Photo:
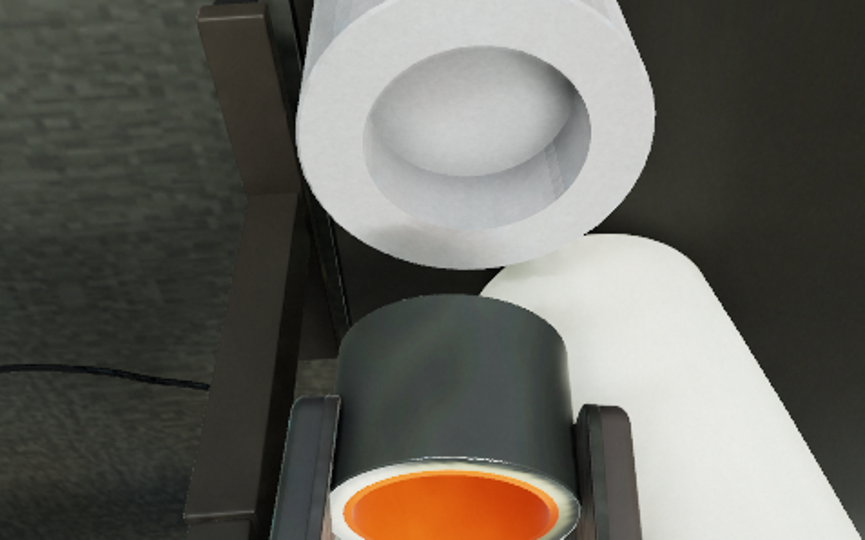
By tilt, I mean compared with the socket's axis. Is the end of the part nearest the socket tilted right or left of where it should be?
right
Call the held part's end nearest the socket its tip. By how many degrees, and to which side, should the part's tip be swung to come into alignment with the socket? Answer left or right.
4 degrees, left
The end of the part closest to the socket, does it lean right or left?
It leans right.
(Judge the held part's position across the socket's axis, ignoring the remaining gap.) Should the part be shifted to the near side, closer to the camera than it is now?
Yes
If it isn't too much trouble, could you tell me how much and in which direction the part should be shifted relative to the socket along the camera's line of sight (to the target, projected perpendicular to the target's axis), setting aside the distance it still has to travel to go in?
23.0 mm toward the camera
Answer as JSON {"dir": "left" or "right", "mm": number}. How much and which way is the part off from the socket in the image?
{"dir": "left", "mm": 7.0}
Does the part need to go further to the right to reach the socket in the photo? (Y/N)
Y
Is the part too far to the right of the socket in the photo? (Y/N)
N
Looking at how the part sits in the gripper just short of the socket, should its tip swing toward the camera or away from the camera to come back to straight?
Its tip should swing 6° away from the camera.
